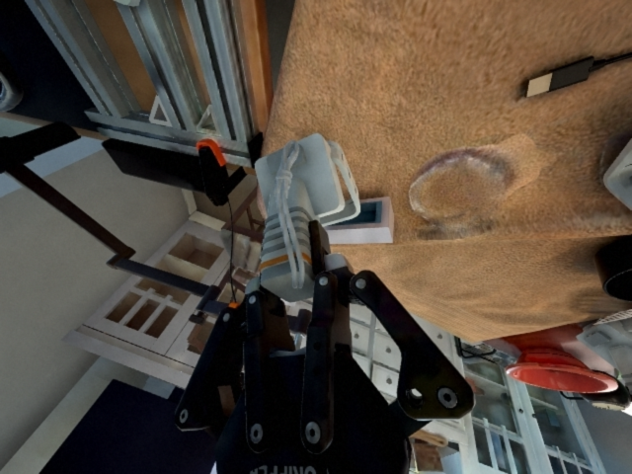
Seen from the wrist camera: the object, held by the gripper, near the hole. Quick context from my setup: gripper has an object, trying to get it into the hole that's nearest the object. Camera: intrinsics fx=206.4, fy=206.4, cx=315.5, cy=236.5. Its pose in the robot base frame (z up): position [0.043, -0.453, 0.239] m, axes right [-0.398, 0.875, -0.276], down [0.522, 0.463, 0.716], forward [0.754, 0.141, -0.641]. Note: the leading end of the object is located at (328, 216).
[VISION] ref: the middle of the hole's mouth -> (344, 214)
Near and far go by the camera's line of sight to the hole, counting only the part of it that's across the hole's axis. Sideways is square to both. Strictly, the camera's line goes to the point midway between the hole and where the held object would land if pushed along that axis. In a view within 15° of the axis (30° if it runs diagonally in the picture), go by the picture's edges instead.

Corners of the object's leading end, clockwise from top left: (305, 216), (354, 200), (356, 217), (303, 232)
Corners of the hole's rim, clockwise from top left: (318, 208), (376, 202), (375, 221), (314, 225)
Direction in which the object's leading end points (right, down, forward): [0.42, 0.56, 0.71]
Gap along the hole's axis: 26 mm
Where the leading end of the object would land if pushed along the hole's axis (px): (336, 228)

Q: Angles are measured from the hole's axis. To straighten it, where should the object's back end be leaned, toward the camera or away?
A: It should be leaned toward the camera.

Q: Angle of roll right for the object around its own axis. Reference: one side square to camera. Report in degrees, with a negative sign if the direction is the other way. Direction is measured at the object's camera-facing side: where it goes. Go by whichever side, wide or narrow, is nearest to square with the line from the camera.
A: -21

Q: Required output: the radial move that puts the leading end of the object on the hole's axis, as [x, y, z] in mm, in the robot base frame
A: [-9.1, 1.3, -18.7]

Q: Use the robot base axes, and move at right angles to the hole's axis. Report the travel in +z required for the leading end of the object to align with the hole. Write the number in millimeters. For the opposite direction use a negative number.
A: -19

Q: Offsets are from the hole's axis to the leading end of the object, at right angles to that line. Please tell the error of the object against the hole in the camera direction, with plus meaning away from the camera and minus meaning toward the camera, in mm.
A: -13 mm

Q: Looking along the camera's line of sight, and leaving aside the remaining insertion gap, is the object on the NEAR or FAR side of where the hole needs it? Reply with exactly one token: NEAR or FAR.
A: NEAR

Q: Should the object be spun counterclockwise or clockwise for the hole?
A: Clockwise

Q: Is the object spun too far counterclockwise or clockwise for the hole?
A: Counterclockwise

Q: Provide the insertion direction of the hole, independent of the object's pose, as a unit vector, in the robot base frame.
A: [0.67, 0.68, -0.28]
